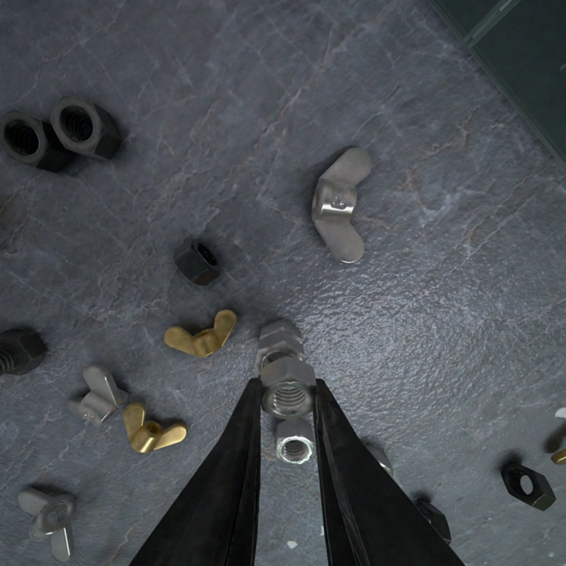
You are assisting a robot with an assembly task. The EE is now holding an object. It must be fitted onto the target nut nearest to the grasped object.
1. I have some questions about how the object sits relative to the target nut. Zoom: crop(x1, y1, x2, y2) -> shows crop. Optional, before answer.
crop(230, 320, 360, 450)
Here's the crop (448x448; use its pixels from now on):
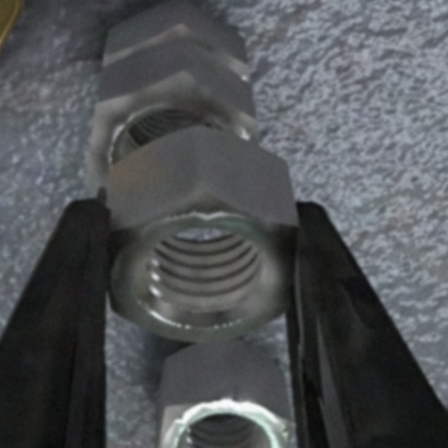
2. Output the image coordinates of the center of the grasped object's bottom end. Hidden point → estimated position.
(199, 194)
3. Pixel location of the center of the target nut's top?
(170, 159)
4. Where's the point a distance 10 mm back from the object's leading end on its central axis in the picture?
(202, 258)
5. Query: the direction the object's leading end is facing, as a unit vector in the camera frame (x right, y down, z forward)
[-0.01, -0.41, 0.91]
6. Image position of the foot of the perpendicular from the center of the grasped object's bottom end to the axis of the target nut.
(170, 183)
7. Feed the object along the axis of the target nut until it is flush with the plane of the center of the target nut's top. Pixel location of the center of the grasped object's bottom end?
(198, 170)
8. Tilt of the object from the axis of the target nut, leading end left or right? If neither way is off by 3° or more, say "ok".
ok
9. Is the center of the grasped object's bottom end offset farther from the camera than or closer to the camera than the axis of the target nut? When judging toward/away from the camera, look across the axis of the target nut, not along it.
farther
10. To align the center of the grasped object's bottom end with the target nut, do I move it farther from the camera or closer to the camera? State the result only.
closer
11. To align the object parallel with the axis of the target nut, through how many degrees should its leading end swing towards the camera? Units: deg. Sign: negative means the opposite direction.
-10
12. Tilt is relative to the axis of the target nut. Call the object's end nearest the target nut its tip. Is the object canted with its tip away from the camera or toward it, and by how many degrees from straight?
Tip toward the camera, 10°
